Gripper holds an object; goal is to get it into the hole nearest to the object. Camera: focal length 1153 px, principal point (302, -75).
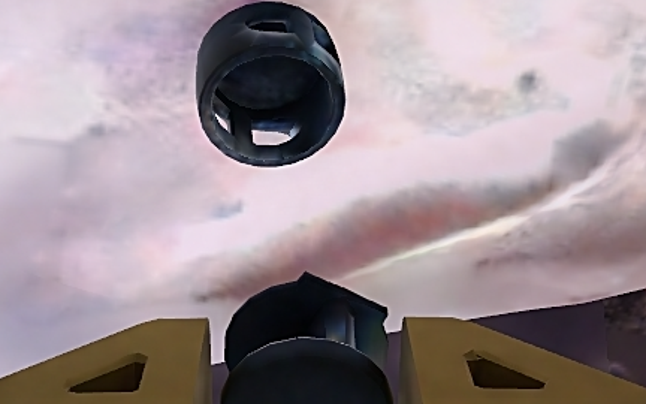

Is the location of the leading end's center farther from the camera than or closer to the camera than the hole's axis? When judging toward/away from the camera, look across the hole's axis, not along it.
closer

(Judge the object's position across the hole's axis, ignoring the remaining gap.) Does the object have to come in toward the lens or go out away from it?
out

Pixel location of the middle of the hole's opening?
(272, 109)

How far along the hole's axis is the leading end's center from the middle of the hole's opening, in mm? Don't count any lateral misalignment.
35.4 mm

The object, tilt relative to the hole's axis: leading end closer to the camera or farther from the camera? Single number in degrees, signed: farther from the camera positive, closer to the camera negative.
2

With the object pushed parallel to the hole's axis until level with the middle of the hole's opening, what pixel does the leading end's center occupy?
(272, 96)

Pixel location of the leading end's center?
(305, 343)

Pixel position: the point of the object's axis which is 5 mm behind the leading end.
(306, 391)

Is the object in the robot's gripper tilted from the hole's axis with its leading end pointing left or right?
right

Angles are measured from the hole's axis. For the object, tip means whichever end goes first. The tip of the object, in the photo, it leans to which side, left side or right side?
right
